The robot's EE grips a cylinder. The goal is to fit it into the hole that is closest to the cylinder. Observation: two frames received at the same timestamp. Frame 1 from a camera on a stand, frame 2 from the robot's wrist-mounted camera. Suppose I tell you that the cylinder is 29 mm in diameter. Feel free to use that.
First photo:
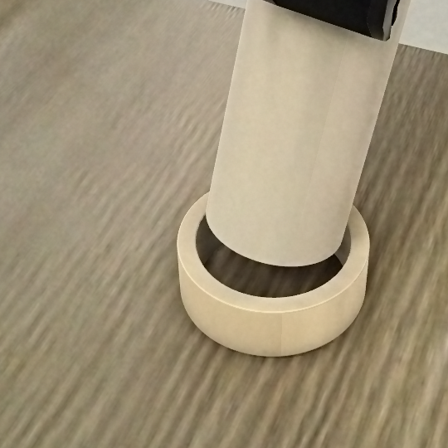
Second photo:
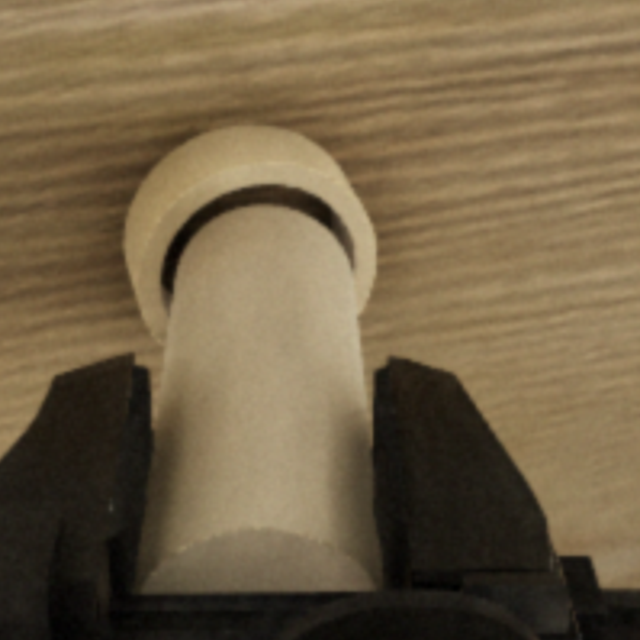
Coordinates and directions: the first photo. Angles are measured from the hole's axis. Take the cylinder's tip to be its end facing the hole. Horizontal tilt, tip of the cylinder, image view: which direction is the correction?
Right

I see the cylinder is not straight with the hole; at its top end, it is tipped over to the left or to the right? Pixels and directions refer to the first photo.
It is tipped to the right.

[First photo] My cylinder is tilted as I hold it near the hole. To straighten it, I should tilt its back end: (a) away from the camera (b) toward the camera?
b
